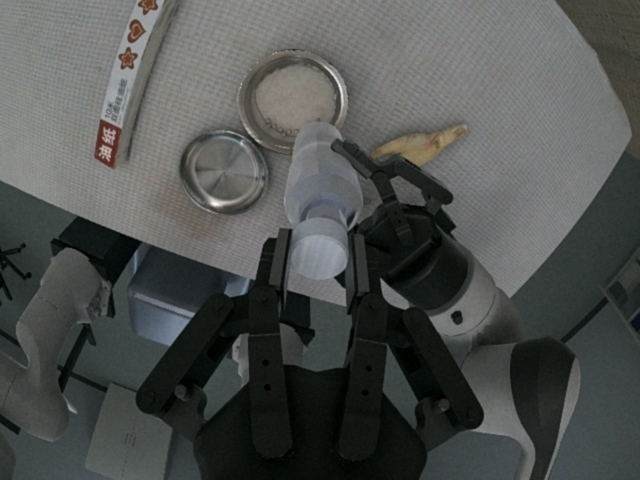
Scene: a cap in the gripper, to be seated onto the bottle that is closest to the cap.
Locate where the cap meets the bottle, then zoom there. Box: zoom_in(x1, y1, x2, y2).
zoom_in(260, 180, 380, 300)
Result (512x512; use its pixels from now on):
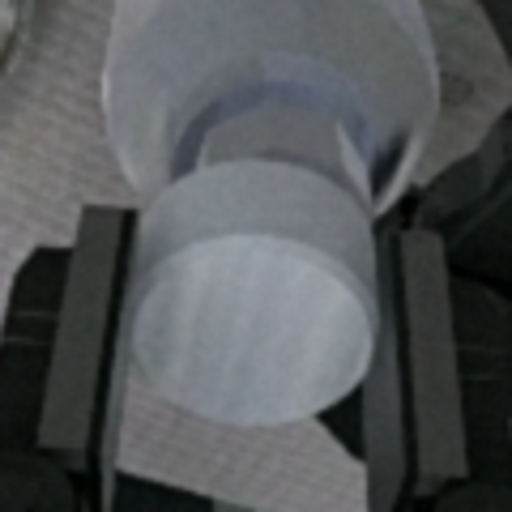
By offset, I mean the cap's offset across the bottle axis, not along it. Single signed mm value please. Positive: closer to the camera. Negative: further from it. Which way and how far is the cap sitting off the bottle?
2
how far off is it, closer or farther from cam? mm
closer, 2 mm
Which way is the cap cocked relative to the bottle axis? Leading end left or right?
right
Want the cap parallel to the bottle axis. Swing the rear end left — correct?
no
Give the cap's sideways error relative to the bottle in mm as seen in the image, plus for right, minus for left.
-4 mm
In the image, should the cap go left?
No
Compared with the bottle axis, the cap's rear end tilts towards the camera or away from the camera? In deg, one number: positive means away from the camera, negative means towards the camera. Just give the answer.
+2
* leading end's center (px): (255, 257)
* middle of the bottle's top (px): (282, 227)
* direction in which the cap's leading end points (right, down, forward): [0.03, -0.63, 0.77]
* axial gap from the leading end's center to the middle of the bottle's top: 10 mm
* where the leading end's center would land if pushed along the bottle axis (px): (253, 215)
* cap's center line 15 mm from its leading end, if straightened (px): (259, 330)
